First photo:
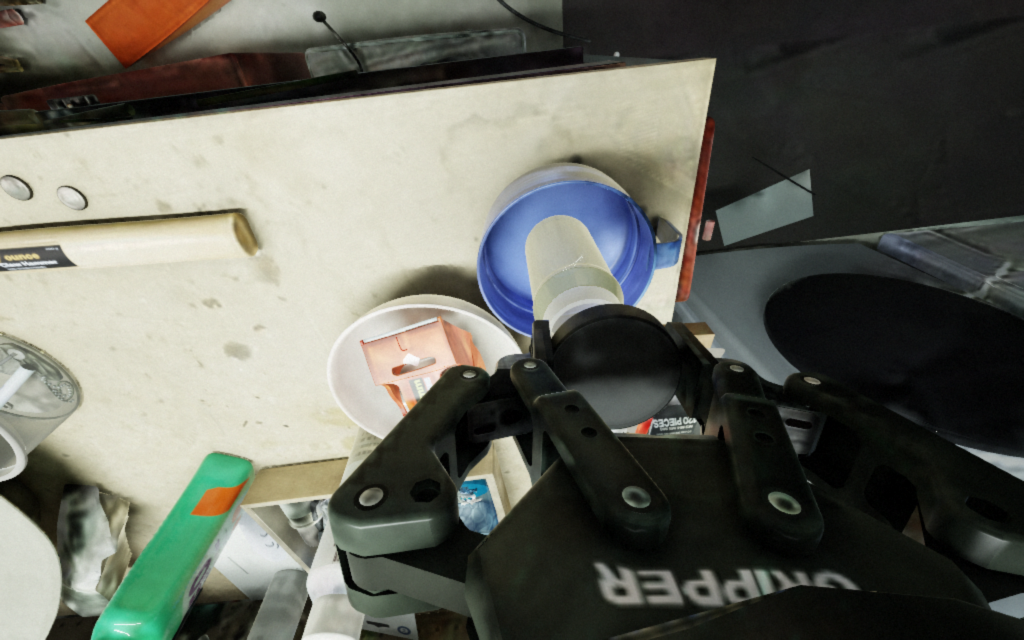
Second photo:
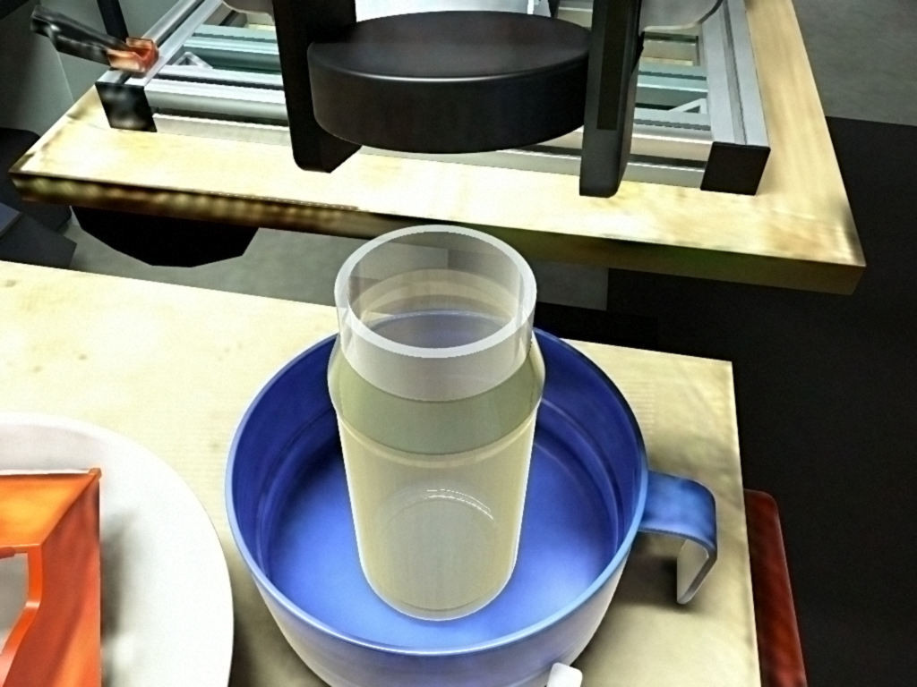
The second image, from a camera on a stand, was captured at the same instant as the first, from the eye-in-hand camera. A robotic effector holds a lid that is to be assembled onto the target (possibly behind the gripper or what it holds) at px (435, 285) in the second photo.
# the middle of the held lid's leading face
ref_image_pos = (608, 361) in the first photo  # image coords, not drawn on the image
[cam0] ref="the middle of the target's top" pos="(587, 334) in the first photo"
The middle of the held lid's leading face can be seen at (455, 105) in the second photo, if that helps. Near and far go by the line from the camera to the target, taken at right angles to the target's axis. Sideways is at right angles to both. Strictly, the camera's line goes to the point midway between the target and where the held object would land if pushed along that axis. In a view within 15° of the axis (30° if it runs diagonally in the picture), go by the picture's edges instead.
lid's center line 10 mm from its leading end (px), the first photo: (613, 375)
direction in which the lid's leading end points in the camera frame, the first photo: [0.05, -0.41, 0.91]
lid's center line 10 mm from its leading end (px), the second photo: (453, 46)
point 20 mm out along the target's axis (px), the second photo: (435, 201)
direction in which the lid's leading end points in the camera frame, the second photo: [0.02, 0.83, 0.56]
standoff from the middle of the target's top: 33.2 mm
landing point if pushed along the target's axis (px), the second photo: (453, 251)
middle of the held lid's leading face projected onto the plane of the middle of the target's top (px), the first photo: (590, 314)
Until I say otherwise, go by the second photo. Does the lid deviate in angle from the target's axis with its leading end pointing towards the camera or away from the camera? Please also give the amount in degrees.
towards, 11 deg
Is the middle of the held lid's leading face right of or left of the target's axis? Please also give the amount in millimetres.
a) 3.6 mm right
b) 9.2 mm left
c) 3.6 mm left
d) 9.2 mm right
a
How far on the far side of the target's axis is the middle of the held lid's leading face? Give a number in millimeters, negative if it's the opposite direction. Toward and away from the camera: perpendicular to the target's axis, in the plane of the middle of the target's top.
+10.8
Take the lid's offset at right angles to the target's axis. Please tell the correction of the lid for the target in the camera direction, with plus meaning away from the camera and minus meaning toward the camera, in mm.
-10.8 mm
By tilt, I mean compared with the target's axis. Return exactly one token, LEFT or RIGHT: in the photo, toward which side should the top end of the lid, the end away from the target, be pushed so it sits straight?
RIGHT
